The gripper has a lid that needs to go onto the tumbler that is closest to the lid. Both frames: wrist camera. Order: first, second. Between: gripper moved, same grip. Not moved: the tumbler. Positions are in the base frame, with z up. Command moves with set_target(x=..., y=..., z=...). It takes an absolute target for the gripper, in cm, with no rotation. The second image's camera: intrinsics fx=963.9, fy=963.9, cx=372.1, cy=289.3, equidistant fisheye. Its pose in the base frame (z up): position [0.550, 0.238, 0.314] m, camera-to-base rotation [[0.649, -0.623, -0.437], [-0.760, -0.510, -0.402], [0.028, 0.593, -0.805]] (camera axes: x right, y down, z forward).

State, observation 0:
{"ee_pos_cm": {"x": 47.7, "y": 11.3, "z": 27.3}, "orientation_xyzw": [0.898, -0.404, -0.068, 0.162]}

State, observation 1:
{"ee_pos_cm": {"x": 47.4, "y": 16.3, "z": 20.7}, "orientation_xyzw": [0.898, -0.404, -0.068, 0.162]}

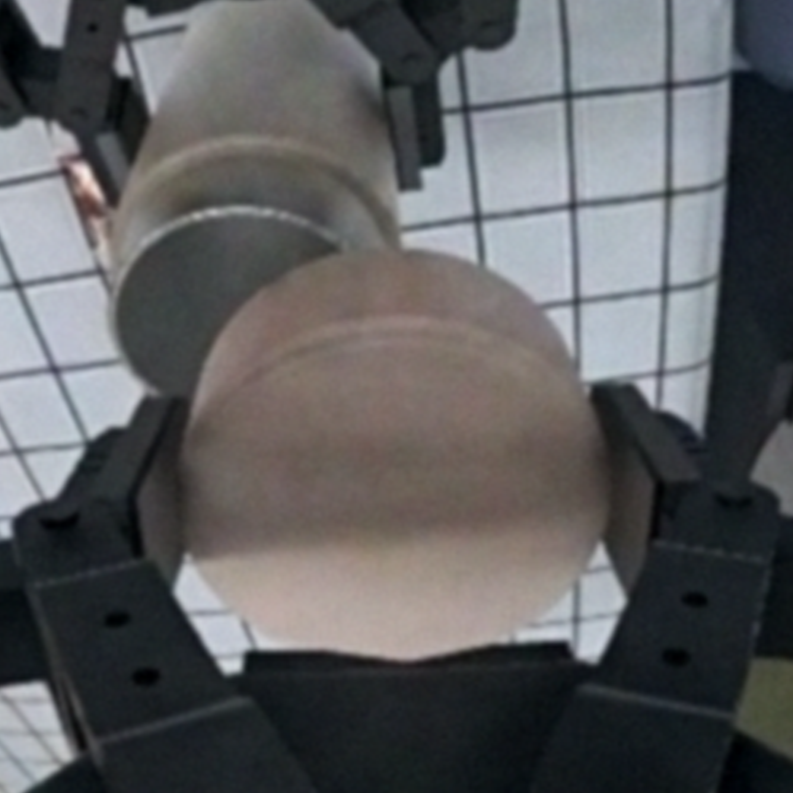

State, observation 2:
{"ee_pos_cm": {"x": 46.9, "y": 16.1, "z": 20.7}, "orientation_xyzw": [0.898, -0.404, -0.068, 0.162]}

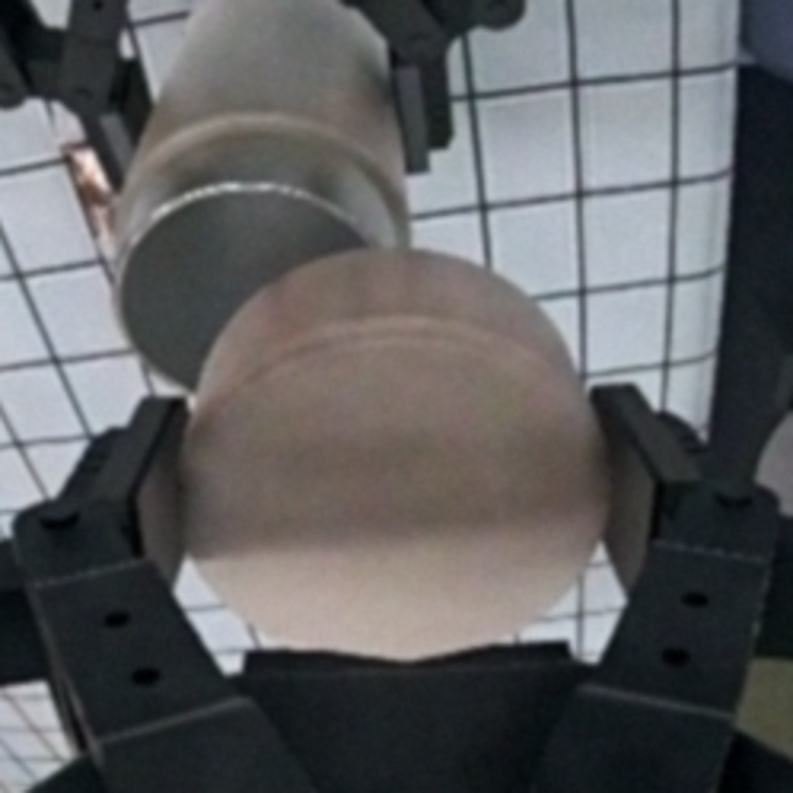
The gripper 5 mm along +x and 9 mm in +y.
set_target(x=47.4, y=17.0, z=20.7)

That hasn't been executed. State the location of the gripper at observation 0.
{"x": 47.7, "y": 11.3, "z": 27.3}
